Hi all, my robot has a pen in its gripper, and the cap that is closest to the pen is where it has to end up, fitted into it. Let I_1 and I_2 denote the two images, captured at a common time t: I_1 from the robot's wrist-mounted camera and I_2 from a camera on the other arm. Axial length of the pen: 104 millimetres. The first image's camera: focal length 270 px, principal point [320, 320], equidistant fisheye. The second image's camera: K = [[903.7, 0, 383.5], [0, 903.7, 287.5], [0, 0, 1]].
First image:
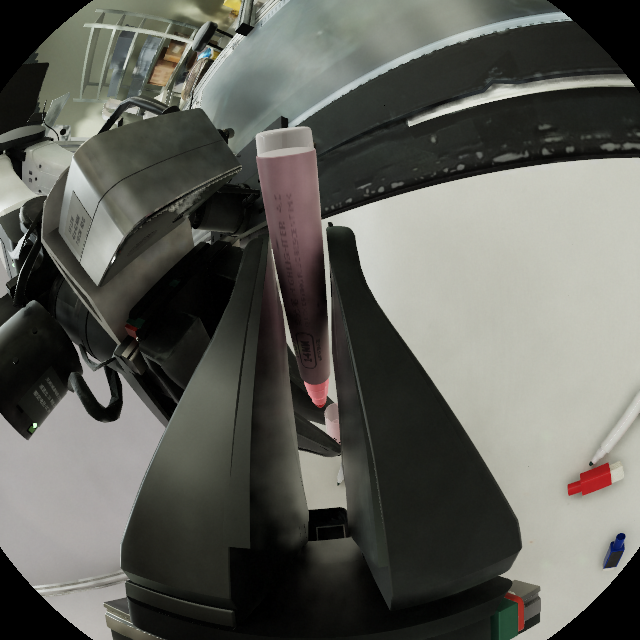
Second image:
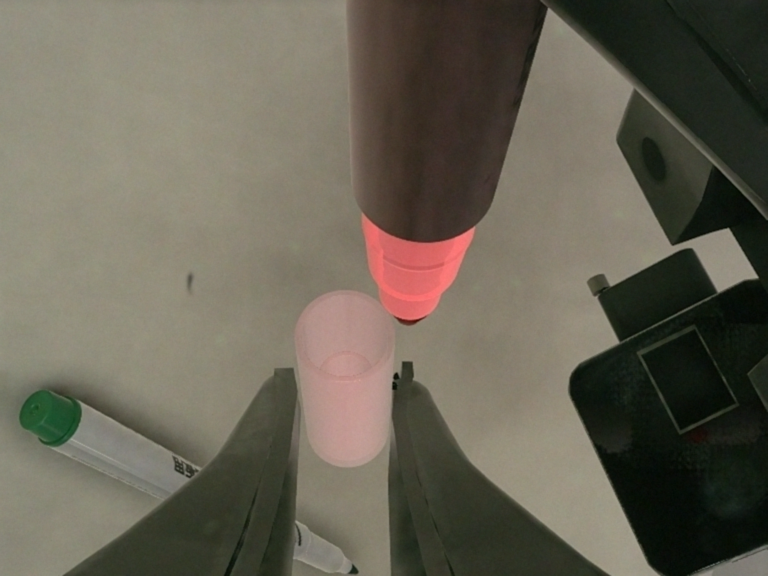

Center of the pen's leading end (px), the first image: [320, 406]
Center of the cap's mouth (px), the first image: [336, 413]
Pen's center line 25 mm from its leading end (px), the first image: [315, 374]
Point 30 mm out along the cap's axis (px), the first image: [335, 381]
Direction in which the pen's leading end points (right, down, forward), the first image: [0.07, 0.72, 0.69]
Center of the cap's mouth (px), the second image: [344, 335]
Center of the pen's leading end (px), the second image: [409, 317]
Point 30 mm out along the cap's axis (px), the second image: [340, 214]
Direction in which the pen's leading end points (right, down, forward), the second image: [-0.03, 0.43, 0.90]
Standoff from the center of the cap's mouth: 18.5 mm
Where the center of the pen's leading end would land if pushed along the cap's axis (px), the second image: [401, 377]
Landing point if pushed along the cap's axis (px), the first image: [322, 423]
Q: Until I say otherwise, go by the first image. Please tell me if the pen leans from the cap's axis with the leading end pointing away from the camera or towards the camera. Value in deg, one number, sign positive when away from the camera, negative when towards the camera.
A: 0
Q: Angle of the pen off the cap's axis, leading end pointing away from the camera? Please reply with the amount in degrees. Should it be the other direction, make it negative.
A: 0
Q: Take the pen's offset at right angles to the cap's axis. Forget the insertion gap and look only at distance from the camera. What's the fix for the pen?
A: Move it away from the camera.
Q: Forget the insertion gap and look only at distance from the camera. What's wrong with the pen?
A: Too close to the camera.
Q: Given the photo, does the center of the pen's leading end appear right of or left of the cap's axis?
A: Left
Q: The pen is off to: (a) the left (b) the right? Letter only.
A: a
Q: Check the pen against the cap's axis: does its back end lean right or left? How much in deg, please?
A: 0 degrees
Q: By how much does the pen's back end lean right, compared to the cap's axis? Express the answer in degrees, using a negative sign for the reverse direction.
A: 0
